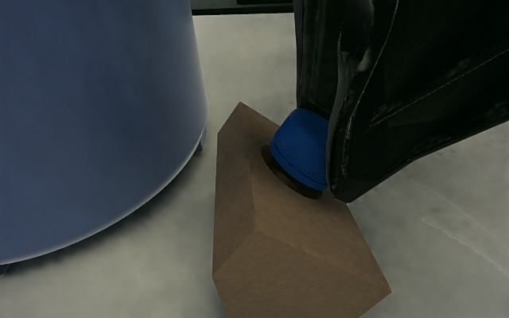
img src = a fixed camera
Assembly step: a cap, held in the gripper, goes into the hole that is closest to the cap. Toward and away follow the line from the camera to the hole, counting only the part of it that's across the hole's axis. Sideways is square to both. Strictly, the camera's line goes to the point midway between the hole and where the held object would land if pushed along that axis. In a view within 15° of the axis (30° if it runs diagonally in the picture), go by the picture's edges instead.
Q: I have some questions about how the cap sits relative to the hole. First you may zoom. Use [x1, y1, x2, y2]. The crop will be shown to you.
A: [200, 110, 330, 240]
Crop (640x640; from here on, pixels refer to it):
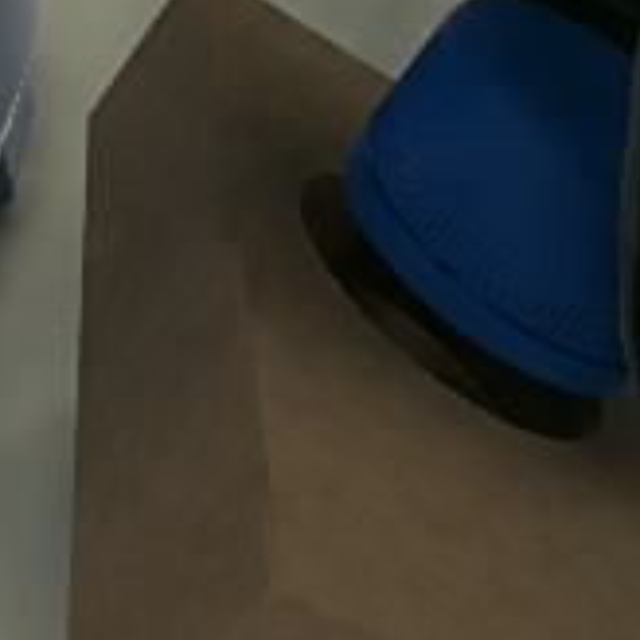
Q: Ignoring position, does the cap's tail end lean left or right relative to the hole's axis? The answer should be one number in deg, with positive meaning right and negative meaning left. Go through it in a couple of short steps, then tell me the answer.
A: Leading end at (498, 258)
10 mm back along its center line: (576, 163)
If it were straight, that would be at (580, 163)
The difference has a component of 3.4 px left
At about 13.32 px/mm, that's 3.4 / 13.32 = 0.3 mm
Its tail end leans asin(0.3 / 10) = 2° that way, so its leading end points right
=> -2
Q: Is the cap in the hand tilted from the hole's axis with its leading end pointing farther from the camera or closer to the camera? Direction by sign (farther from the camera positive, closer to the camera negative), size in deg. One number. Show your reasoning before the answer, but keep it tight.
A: If it were straight, the cap would be seen about 73° from end-on
It's seen about 67° from end-on
Its tail end leans 73 - 67 = 6° closer to the camera, so its leading end points farther from the camera
=> 6
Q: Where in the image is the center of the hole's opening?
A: (454, 300)
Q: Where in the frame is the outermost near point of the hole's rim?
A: (406, 354)
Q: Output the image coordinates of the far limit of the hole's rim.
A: (491, 256)
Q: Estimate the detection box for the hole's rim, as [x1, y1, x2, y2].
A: [299, 173, 603, 441]
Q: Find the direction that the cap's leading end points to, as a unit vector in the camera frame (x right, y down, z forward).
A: [-0.52, 0.72, 0.46]
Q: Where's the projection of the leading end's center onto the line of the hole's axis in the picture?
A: (492, 255)
